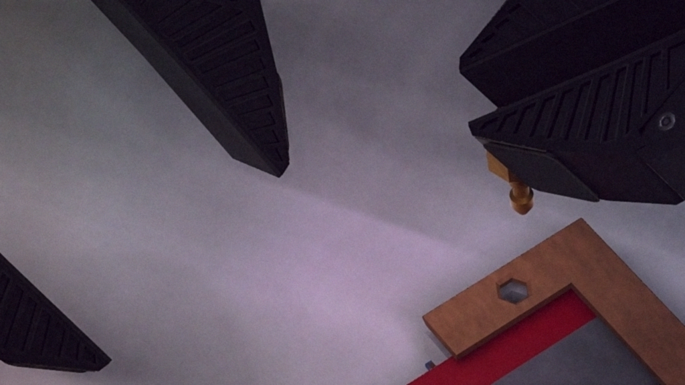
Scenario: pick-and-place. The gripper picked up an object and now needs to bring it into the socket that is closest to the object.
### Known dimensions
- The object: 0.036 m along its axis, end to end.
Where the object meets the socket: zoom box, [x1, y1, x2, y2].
[470, 170, 650, 350]
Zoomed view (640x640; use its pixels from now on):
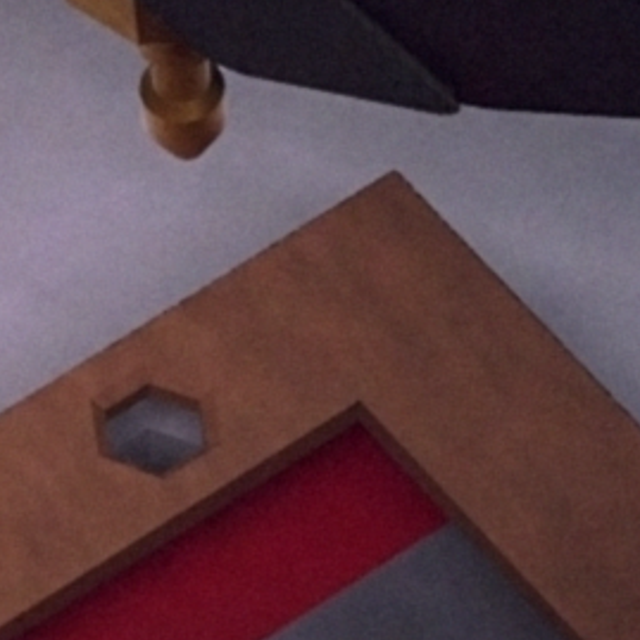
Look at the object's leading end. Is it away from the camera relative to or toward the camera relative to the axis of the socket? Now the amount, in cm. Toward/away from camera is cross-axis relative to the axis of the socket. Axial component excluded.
Away, 0.33 cm
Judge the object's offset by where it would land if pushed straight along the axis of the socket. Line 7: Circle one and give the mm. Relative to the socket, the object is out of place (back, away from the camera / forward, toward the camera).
Back, away from the camera, 3.3 mm
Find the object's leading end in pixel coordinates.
(187, 147)
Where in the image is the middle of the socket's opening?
(155, 420)
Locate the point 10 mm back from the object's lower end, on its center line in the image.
(180, 68)
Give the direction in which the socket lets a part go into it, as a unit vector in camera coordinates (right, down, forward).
[0.06, 0.59, 0.81]
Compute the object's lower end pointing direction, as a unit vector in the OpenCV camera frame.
[0.11, 0.55, 0.83]
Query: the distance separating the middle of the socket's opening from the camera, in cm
63.7 cm
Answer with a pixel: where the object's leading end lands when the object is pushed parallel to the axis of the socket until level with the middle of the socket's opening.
(187, 383)
